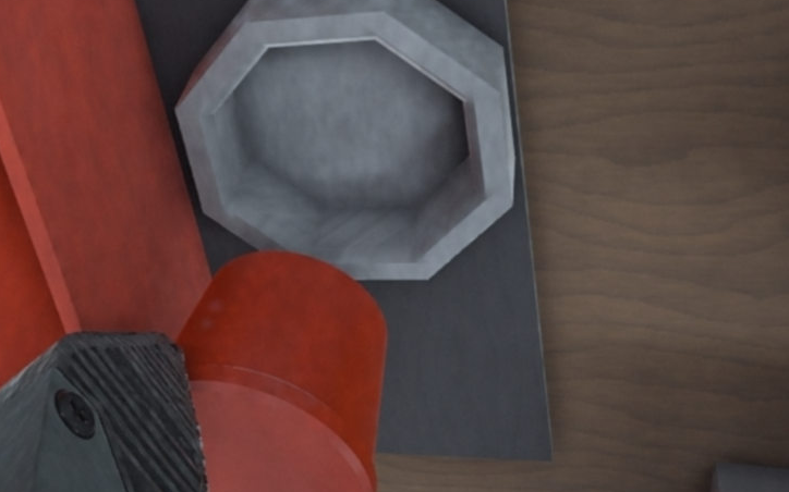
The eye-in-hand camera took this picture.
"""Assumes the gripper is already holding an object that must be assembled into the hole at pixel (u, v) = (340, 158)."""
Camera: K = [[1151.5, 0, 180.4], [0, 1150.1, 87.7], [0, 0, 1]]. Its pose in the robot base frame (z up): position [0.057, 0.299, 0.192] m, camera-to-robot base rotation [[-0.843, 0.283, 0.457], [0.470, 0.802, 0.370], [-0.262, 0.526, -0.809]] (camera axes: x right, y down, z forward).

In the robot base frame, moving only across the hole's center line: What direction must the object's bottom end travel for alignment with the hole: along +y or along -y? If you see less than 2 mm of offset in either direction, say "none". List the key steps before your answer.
Move right ≈ 0.4 mm, along [-0.80, 0.60, 0.00]
Move farther from the camera ≈ -27.9 mm, along [0.60, 0.80, 0.00]
y: 0.4 × 0.6 + -27.9 × 0.8 = -22.1 mm
Answer: -y
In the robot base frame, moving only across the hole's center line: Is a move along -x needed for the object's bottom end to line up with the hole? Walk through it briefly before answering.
Move right ≈ 0.4 mm, along [-0.80, 0.60, 0.00]
Move farther from the camera ≈ -27.9 mm, along [0.60, 0.80, 0.00]
x: 0.4 × -0.8 + -27.9 × 0.6 = -17.1 mm
Answer: yes
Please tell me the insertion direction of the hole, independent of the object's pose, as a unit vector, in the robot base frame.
[0.00, 0.00, -1.00]
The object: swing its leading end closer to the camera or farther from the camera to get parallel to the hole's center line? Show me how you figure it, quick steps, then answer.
If it were straight, the object would be seen about 45° from end-on
It's seen about 48° from end-on
Its tail end leans 48 - 45 = 3° farther from the camera, so its leading end points closer to the camera
Answer: farther
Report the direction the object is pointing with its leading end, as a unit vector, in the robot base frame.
[-0.08, -0.01, -1.00]
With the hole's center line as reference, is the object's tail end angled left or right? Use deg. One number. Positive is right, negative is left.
-3
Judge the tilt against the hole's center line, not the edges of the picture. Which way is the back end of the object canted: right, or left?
It's canted left.
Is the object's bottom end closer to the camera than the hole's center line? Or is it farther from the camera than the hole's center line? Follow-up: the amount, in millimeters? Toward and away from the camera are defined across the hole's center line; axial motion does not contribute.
farther, 27.9 mm
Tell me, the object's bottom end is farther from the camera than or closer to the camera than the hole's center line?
farther
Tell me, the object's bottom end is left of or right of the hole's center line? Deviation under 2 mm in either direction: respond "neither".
neither
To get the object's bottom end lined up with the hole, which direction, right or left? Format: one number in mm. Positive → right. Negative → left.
0.4
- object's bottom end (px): (295, 319)
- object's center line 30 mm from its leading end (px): (248, 457)
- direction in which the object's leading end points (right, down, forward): [0.32, -0.56, 0.77]
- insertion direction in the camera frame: [0.26, -0.53, 0.81]
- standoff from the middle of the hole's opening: 11.3 mm
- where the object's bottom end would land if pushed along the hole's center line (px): (306, 276)
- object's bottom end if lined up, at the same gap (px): (329, 198)
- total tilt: 4 degrees
